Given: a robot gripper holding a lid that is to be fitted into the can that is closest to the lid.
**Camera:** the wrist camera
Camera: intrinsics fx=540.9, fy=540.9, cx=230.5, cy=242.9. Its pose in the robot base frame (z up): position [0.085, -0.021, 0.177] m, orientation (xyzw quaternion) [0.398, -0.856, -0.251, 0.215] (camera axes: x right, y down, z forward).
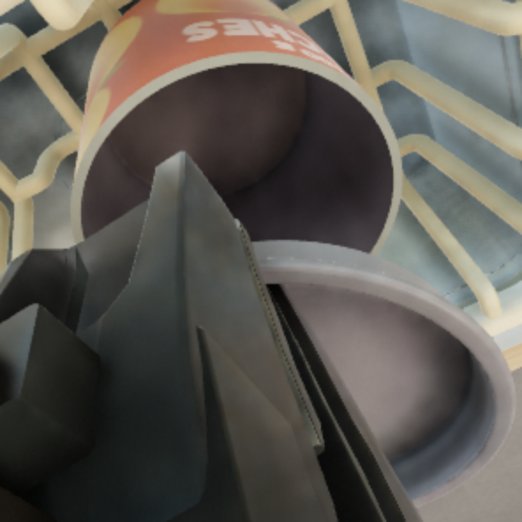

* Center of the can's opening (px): (242, 218)
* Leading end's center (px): (281, 381)
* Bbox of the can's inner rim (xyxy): [81, 62, 392, 329]
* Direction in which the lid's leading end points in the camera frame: [0.07, -0.63, 0.77]
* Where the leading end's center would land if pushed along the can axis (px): (246, 266)
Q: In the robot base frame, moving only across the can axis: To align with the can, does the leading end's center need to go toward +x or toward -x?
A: +x
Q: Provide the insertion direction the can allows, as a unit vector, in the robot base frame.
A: [0.00, 0.00, -1.00]
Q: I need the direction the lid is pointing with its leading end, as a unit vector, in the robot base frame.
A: [-0.12, -0.21, -0.97]
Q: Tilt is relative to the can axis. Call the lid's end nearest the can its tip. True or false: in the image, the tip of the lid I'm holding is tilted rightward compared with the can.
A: True
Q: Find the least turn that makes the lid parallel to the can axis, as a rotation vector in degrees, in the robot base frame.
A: [12, -7, 0]
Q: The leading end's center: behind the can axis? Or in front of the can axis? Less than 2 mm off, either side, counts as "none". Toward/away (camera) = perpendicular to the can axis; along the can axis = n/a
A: Behind
